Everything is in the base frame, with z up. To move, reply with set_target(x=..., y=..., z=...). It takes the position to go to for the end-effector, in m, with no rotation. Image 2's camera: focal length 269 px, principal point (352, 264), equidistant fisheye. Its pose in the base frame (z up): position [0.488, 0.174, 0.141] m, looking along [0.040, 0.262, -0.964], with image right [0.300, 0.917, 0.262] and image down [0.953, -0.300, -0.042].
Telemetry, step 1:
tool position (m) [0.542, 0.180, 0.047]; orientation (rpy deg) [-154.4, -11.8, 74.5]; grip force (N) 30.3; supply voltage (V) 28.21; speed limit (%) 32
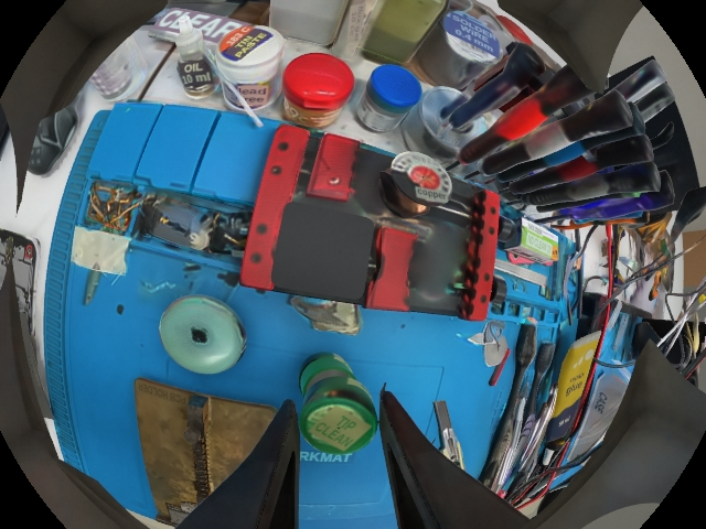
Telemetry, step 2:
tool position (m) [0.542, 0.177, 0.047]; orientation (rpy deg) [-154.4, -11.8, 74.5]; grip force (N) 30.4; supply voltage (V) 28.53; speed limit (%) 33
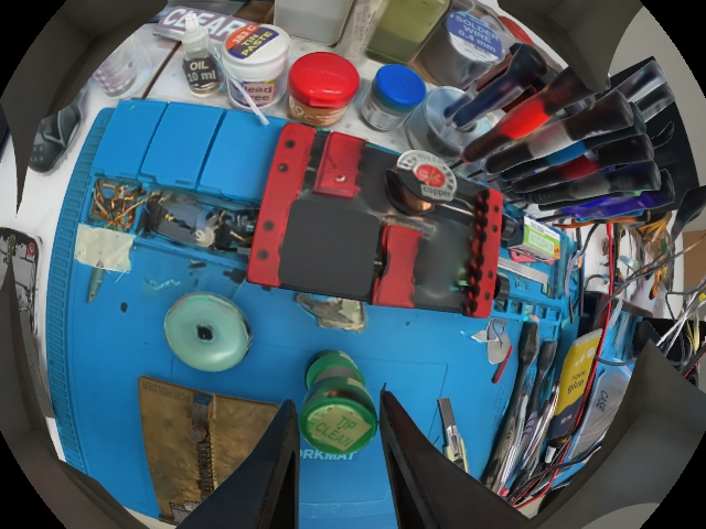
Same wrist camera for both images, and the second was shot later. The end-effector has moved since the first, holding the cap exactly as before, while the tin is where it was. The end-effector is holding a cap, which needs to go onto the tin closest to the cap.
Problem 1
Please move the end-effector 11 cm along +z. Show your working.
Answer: Now at [0.542, 0.177, 0.047]
Move by [0.000, 0.000, 0.110]
x: 0.542 + 0.000 = 0.542
y: 0.177 + 0.000 = 0.177
z: 0.047 + 0.110 = 0.157
Final answer: set_target(x=0.542, y=0.177, z=0.157)

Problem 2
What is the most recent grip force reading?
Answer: 30.4 N
